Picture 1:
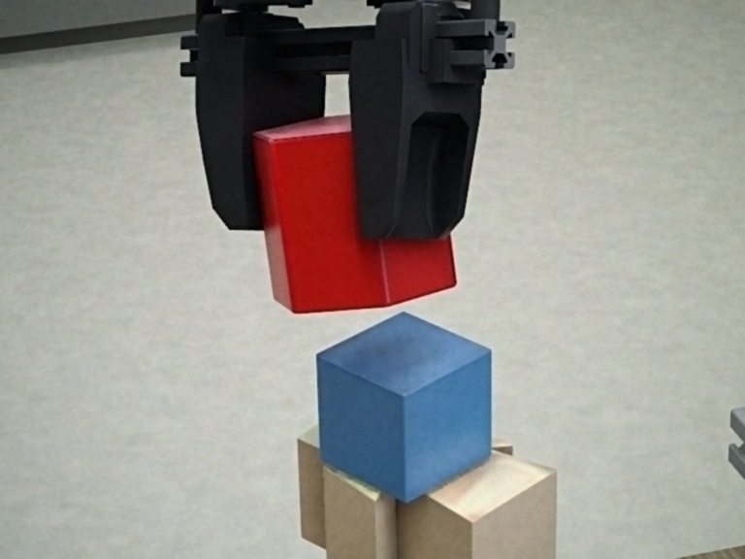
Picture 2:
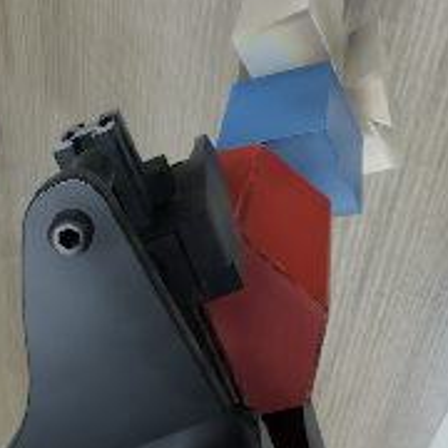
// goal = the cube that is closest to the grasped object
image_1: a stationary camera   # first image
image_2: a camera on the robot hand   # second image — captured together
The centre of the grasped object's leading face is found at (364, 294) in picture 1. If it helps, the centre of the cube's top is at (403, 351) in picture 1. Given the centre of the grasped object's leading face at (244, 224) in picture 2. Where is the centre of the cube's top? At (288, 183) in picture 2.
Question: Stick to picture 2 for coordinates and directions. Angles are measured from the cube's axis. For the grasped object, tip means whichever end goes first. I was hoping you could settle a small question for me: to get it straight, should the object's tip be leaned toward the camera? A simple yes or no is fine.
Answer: Yes

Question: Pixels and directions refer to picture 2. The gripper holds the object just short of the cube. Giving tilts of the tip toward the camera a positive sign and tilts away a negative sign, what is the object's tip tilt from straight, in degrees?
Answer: -18.1°

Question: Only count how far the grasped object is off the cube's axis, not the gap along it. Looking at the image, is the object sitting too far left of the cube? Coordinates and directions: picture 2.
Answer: Yes

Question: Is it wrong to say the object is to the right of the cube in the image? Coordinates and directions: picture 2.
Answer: Yes
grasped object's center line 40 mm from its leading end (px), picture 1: (341, 125)
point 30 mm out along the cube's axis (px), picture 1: (401, 237)
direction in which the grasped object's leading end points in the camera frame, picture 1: [0.13, 0.98, 0.16]
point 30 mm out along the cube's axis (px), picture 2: (274, 279)
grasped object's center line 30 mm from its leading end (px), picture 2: (224, 301)
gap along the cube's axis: 16.7 mm
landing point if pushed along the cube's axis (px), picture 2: (253, 175)
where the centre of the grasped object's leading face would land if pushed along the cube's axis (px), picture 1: (366, 356)
